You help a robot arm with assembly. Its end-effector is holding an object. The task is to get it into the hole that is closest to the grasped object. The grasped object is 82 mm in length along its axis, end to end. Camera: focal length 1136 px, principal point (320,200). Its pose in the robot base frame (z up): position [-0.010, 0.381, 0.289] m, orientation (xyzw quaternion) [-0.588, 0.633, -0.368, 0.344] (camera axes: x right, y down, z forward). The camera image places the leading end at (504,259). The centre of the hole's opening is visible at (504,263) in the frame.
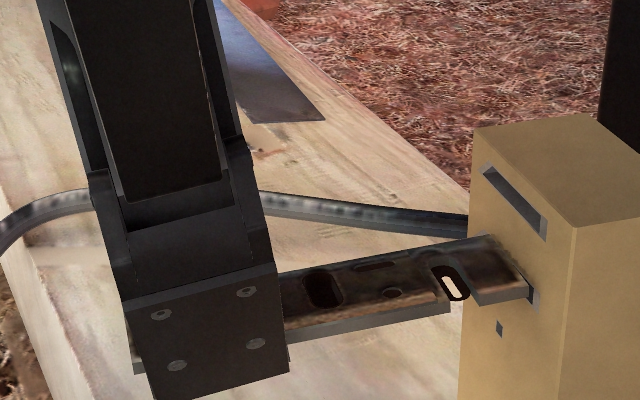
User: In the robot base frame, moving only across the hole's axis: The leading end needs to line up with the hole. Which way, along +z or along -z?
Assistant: -z
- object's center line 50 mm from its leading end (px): (278,303)
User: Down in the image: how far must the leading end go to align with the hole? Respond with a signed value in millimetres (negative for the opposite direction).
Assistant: +1
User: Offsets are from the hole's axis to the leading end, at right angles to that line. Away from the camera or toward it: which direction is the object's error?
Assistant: Toward the camera.
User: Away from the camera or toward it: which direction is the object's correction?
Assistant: Away from the camera.
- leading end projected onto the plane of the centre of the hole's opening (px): (510,258)
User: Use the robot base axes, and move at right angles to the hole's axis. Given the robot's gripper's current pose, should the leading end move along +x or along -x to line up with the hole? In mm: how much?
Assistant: +x, 2 mm
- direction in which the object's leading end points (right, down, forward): [0.97, -0.17, 0.18]
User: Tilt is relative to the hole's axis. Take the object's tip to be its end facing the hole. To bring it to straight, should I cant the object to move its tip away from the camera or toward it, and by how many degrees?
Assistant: Tip away from the camera, 5°
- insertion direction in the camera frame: [0.96, -0.15, 0.25]
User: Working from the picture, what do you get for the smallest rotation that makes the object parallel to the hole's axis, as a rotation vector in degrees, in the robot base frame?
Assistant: [3, 1, 3]
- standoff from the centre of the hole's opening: 1 mm
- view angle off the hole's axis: 67 degrees
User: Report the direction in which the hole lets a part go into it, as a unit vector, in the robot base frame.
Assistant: [0.22, -0.98, 0.00]
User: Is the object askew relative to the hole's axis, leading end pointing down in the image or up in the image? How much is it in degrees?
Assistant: up, 1 degree
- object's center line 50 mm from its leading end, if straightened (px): (281,298)
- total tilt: 5 degrees
